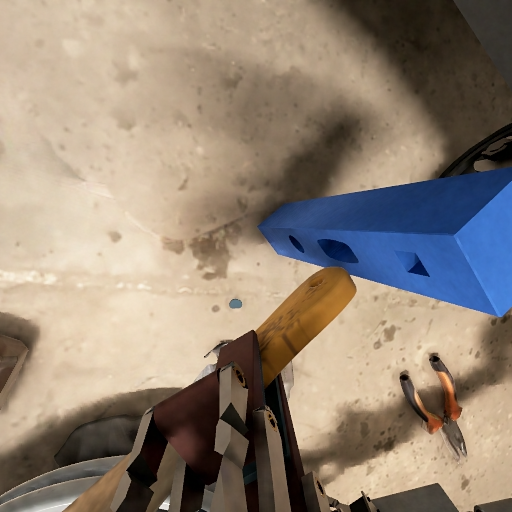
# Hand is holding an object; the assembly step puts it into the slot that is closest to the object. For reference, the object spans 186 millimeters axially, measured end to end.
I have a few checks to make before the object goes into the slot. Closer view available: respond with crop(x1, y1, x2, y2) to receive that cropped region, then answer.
crop(210, 180, 440, 410)
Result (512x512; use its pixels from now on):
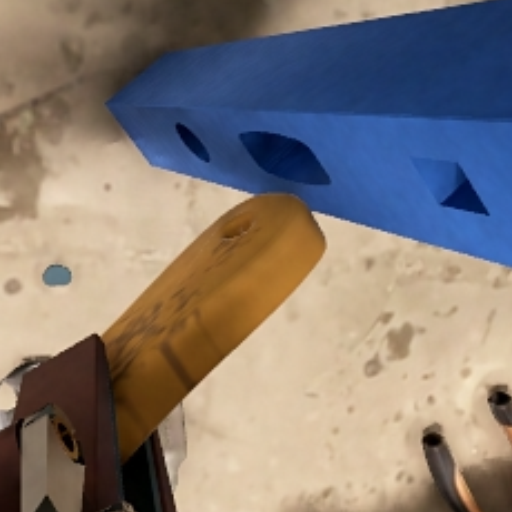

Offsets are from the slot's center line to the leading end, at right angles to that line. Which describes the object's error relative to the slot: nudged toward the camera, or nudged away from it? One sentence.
It's nudged away from the camera.

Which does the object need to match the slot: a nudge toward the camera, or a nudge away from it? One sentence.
It needs a nudge toward the camera.

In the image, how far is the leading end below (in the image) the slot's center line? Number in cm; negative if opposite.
1.28

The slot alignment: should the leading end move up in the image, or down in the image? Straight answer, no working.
Up

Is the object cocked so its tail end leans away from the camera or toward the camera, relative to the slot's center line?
Toward

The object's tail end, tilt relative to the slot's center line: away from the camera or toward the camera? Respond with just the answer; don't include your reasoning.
Toward
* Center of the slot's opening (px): (281, 157)
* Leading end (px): (290, 213)
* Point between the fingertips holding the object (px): (89, 405)
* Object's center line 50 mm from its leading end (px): (169, 335)
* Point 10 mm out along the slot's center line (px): (254, 180)
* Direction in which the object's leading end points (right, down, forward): [0.70, -0.58, 0.42]
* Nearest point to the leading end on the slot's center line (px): (261, 175)
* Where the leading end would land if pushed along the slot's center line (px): (309, 195)
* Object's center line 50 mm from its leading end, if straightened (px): (154, 335)
